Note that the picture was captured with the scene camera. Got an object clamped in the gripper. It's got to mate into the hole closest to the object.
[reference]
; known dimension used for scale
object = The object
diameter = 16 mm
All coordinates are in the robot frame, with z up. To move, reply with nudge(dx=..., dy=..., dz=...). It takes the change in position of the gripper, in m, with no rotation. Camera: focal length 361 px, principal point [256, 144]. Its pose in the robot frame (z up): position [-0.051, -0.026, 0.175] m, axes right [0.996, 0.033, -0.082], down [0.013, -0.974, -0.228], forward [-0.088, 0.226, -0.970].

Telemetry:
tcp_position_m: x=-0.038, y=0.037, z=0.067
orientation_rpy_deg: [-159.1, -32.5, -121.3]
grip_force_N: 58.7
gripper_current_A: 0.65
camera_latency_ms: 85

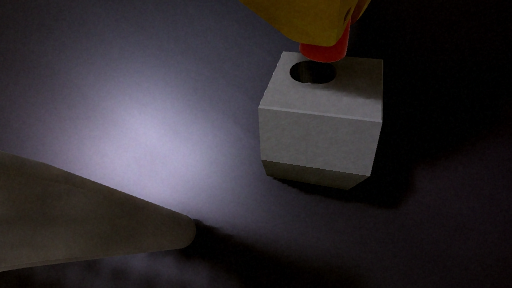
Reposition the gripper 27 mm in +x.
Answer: nudge(dx=0.027, dy=0.000, dz=0.000)
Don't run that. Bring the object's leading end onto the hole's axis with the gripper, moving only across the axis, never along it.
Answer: nudge(dx=-0.002, dy=0.003, dz=-0.002)
